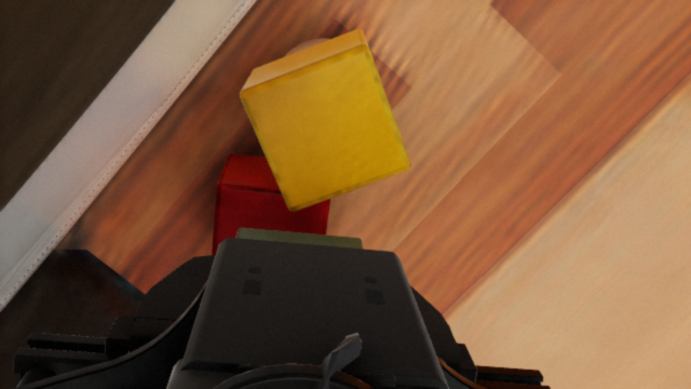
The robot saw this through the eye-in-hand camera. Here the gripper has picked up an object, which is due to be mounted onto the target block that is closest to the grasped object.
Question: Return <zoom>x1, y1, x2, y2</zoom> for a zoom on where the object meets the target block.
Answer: <zoom>180, 109, 460, 389</zoom>
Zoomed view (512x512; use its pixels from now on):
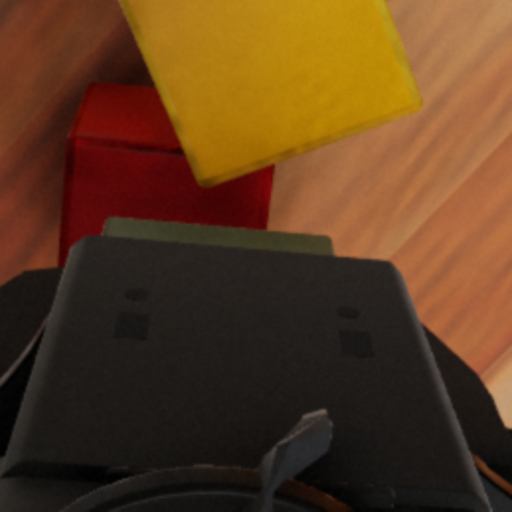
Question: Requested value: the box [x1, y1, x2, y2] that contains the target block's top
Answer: [52, 136, 276, 341]
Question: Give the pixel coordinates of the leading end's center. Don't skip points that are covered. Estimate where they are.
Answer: (209, 327)
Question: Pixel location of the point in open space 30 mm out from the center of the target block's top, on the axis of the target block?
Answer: (148, 335)
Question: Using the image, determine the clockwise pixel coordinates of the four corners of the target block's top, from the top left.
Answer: (65, 136), (276, 157), (254, 341), (52, 323)
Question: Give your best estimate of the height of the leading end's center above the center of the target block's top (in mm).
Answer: 22.3 mm
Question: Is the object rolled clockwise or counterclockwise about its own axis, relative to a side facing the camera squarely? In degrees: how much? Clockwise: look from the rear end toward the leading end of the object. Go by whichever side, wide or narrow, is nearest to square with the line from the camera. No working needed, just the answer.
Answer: clockwise, 3°
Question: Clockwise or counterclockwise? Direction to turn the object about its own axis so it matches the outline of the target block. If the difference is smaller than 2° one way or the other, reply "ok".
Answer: ok
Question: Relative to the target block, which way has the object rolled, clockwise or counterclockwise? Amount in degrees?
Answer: 0°
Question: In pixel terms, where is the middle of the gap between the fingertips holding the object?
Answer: (205, 349)
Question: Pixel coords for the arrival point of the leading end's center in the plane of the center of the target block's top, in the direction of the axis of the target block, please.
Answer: (213, 259)
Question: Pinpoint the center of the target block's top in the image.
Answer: (162, 242)
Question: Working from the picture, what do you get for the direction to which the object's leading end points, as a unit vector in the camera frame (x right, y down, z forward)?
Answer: [-0.04, -0.33, 0.94]
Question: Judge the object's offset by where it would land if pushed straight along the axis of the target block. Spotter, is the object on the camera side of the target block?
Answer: No
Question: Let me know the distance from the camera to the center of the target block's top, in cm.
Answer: 19.9 cm
